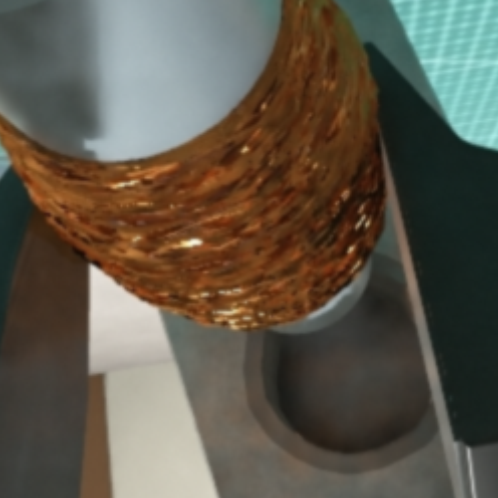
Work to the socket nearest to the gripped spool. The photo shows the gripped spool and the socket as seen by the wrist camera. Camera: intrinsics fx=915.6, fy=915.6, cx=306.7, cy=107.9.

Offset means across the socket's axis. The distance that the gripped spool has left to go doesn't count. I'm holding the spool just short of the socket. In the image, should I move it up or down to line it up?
down
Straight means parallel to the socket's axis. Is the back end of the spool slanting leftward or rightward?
It slants leftward.
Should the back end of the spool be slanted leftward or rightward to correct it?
It should be slanted rightward.
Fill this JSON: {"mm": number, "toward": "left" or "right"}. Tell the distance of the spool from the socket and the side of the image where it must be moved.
{"mm": 8, "toward": "right"}
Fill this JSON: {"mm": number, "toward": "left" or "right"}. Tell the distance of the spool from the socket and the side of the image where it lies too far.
{"mm": 8, "toward": "left"}
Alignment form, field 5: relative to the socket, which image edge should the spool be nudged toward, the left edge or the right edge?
Right edge
